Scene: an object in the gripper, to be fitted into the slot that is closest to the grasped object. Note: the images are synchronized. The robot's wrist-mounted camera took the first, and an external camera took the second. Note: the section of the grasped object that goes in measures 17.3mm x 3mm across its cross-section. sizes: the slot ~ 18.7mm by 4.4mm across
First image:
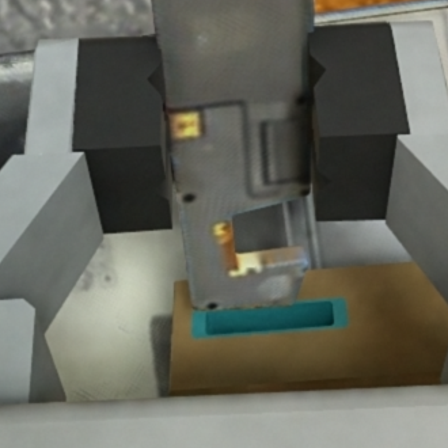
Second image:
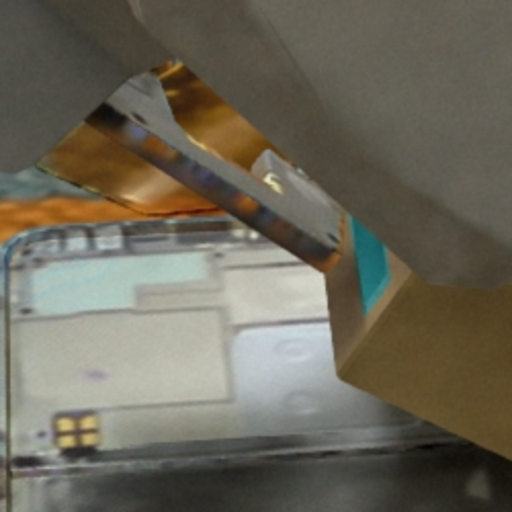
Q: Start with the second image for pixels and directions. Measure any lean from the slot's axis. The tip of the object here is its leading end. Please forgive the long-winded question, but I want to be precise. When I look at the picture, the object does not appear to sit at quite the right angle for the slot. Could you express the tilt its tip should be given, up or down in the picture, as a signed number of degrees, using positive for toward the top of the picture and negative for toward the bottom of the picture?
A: +7°
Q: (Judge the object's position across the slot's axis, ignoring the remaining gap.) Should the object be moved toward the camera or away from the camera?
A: away from the camera
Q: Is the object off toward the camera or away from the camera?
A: toward the camera
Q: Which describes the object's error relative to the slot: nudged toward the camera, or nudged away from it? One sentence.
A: It's nudged toward the camera.
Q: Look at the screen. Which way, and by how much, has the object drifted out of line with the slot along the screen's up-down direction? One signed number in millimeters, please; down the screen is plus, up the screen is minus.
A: +1.4 mm
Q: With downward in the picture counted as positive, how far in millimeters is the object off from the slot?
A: +1.4 mm
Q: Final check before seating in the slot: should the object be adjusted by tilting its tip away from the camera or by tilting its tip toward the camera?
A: It should be adjusted by tilting its tip 3° away from the camera.
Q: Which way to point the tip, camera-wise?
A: Away from the camera.
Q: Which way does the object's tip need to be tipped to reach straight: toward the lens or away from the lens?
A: Away from the lens, by 3°.
